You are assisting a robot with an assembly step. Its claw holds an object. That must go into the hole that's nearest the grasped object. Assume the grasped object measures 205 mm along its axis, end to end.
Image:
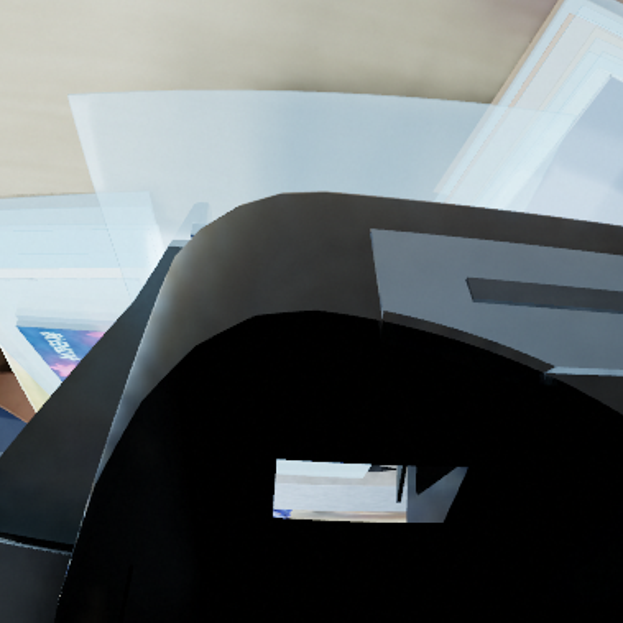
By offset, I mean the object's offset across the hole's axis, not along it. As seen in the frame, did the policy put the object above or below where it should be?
Below
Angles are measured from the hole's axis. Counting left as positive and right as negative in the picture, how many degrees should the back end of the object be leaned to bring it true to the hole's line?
4°
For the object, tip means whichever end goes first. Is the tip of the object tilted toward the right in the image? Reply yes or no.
no
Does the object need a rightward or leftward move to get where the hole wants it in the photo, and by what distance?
Rightward, 19.4 mm
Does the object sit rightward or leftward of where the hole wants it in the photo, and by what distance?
Leftward, 19.4 mm
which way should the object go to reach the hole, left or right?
right
